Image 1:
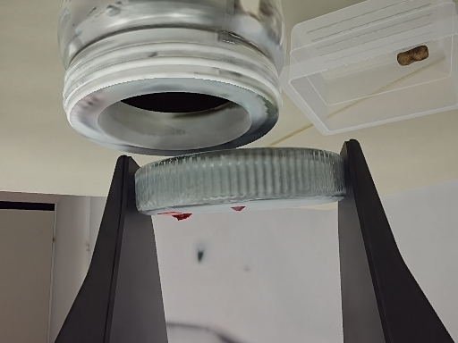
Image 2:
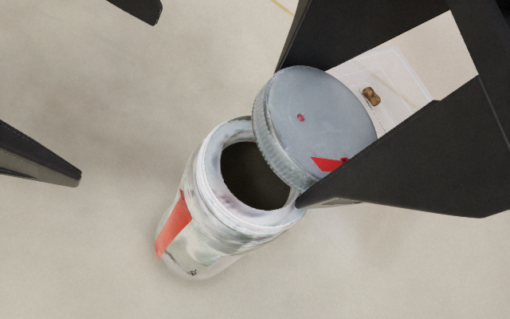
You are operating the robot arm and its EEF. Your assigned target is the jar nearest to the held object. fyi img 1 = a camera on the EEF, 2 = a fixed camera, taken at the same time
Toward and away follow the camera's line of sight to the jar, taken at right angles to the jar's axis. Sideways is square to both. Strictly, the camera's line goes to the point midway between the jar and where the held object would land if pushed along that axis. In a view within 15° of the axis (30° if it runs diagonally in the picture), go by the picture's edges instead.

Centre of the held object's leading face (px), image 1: [238, 167]
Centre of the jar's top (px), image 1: [176, 126]
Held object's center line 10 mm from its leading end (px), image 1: [241, 205]
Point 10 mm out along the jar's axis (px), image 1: [177, 170]
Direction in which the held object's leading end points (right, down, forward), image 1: [-0.07, -0.99, 0.14]
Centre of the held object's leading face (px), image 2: [310, 136]
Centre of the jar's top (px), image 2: [262, 167]
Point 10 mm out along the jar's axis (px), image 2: [273, 155]
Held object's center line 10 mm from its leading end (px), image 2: [326, 123]
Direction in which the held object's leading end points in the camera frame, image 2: [-0.47, 0.41, 0.78]
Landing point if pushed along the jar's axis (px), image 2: [304, 142]
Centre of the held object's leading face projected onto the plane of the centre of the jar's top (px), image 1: [237, 149]
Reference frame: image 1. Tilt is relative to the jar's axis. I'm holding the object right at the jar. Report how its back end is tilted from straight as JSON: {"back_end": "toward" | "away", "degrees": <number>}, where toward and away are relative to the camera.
{"back_end": "away", "degrees": 7}
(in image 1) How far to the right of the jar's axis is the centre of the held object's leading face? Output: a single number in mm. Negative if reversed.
14
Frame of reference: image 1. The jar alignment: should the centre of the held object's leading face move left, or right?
Left
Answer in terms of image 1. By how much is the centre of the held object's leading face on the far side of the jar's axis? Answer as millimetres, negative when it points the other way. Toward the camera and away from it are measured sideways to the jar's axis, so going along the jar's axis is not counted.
18
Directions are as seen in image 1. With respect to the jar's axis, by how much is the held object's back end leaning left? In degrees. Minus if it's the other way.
-1
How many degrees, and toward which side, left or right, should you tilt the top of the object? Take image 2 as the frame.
5 degrees, left
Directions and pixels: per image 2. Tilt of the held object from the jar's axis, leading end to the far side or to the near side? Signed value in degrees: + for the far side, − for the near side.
-6
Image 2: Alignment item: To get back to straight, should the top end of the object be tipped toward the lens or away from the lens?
The top end should be tipped 6° toward the lens.
